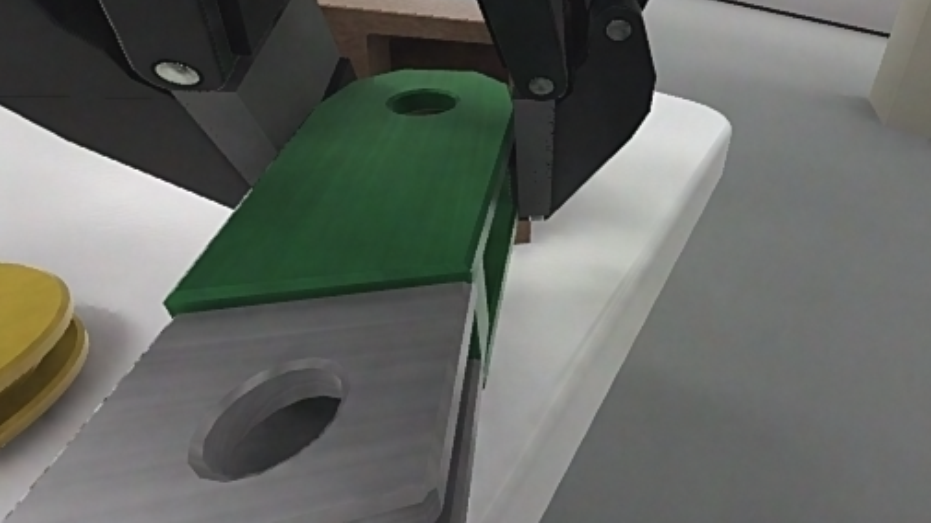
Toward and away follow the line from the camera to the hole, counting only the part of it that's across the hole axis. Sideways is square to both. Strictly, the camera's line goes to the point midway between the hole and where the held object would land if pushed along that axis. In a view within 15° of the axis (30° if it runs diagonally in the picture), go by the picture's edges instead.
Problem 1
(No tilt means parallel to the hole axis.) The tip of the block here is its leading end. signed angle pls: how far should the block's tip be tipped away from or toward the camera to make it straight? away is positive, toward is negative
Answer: +6°
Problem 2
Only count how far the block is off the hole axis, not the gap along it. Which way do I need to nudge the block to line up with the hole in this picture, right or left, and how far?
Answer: Left, 2.5 mm
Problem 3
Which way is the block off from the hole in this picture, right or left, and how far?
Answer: Right, 2.5 mm
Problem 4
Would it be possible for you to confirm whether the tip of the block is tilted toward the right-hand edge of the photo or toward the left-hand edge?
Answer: It is tilted toward the right-hand edge.
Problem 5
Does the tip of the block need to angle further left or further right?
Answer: Further left
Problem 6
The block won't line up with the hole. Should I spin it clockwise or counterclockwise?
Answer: Spin it 4° clockwise.
